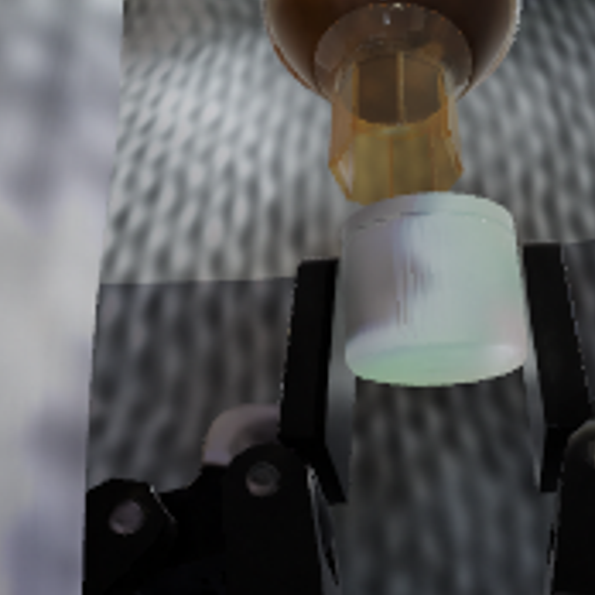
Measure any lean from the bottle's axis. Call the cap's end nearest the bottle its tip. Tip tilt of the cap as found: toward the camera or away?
As found, the tip is tilted 17.6° toward the camera.

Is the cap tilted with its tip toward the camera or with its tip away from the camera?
It's tilted 17.6° with its tip toward the camera.

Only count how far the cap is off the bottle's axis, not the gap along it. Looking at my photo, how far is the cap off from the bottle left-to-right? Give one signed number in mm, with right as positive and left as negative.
+5.4 mm

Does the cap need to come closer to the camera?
No.
